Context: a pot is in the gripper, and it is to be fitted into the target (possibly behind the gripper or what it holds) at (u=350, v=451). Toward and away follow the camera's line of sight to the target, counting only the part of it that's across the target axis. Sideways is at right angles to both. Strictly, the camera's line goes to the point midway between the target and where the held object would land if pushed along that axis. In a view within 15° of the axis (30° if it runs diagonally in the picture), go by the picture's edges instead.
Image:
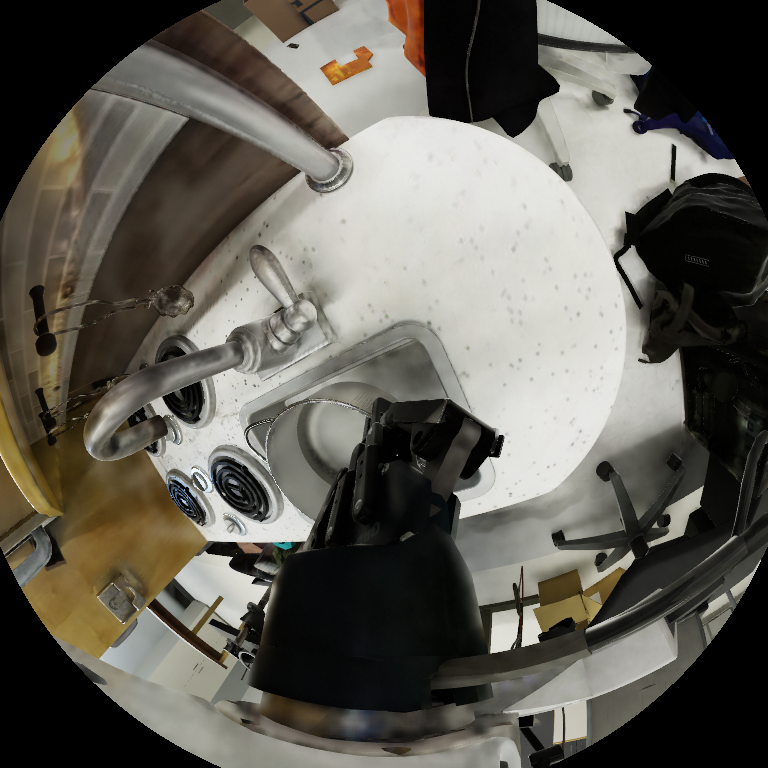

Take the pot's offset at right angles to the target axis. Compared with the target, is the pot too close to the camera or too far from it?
Too close
